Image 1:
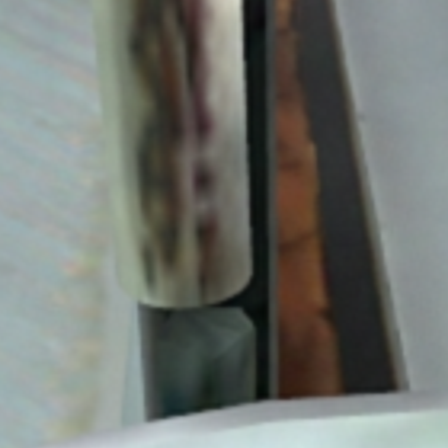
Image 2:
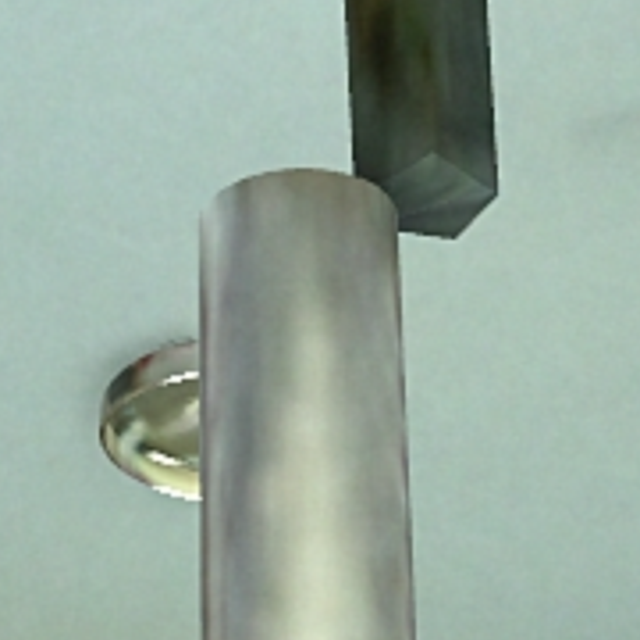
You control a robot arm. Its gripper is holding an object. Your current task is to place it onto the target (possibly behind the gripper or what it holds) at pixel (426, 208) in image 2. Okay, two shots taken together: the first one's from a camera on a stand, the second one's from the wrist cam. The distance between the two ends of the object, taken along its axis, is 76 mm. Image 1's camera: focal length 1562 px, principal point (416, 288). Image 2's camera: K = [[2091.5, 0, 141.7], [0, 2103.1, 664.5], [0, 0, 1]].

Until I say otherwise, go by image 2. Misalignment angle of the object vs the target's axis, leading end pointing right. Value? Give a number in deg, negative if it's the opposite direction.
-1
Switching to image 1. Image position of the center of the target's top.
(204, 323)
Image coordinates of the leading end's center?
(184, 273)
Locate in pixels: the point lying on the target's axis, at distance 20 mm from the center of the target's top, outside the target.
(195, 115)
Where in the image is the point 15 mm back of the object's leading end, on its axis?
(175, 125)
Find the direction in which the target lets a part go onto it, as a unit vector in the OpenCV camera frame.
[-0.03, 0.87, 0.49]
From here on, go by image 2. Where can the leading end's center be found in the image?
(297, 224)
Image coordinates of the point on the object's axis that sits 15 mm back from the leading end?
(302, 444)
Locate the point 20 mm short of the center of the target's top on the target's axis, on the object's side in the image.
(432, 502)
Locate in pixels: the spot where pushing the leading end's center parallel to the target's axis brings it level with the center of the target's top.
(297, 211)
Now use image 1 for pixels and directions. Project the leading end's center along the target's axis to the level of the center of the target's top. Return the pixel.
(185, 282)
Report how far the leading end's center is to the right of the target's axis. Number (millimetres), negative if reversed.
-1.6
